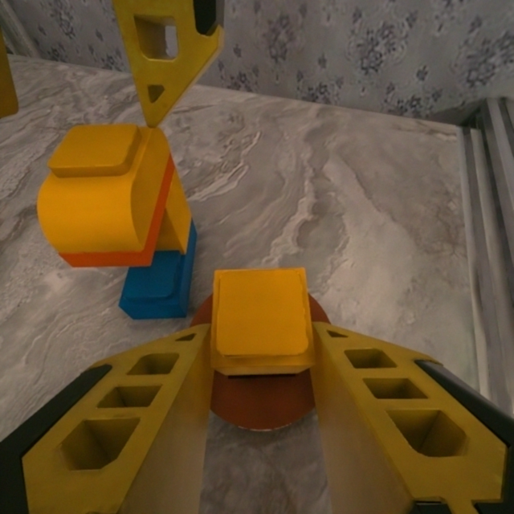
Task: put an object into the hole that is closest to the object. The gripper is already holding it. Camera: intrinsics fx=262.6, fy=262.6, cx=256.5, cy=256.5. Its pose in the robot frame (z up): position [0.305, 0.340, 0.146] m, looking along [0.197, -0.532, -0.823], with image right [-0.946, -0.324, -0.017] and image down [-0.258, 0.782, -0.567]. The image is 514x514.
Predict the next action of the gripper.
Swing the object's top 7.5 degrees away from the camera, pivoting on its lower end. Then slide it straight in.
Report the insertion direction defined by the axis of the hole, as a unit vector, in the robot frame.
[0.00, 0.00, -1.00]
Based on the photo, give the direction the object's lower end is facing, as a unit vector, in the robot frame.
[0.05, -0.12, -0.99]
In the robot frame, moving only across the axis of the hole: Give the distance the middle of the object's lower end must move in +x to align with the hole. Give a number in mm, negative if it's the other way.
0.1
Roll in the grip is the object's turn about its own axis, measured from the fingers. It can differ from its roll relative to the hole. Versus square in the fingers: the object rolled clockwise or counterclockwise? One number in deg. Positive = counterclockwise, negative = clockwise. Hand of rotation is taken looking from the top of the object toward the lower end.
0.6
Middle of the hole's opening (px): (260, 339)
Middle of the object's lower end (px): (260, 335)
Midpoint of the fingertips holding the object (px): (261, 333)
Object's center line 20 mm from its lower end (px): (260, 325)
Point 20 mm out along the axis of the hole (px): (260, 324)
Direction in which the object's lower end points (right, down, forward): [0.01, 0.46, 0.89]
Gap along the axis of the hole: 5.6 mm
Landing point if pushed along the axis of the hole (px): (260, 339)
